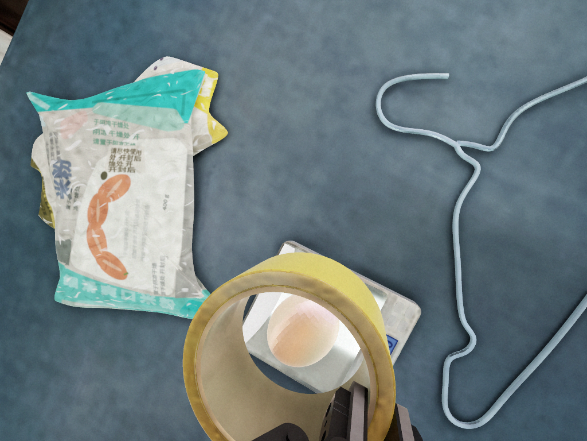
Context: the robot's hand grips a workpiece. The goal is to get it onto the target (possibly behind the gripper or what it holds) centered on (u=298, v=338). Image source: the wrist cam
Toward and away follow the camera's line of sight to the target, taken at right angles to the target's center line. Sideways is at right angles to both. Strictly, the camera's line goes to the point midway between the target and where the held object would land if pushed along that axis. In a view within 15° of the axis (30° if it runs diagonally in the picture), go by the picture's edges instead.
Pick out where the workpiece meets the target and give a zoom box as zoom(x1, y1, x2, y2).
zoom(230, 150, 500, 420)
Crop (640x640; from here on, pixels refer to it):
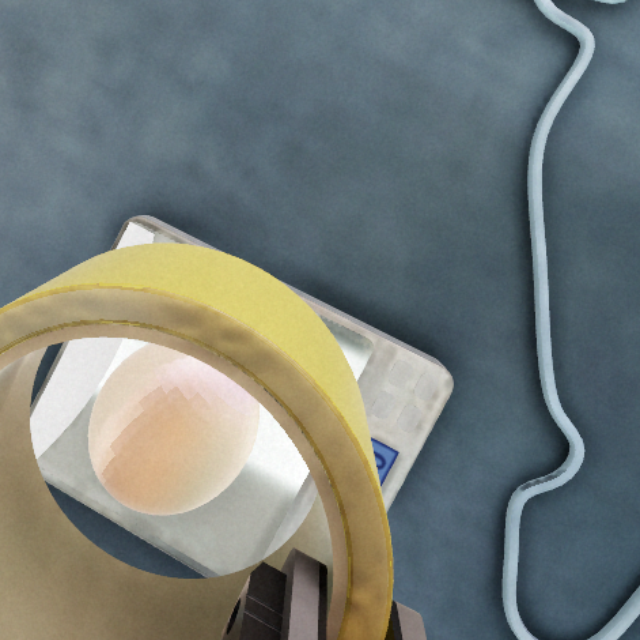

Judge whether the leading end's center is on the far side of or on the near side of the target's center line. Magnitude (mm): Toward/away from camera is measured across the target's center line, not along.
near side, 9.3 mm

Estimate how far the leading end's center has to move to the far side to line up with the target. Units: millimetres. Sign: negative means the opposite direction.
9.3

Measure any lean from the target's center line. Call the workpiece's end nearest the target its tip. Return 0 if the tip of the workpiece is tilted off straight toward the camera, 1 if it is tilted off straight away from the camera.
0
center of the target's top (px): (163, 447)
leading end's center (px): (170, 430)
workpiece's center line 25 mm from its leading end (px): (149, 475)
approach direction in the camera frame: [0.18, 0.04, 0.98]
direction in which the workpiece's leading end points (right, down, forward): [0.22, -0.05, 0.97]
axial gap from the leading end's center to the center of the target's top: 10.5 mm
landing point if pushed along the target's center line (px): (176, 418)
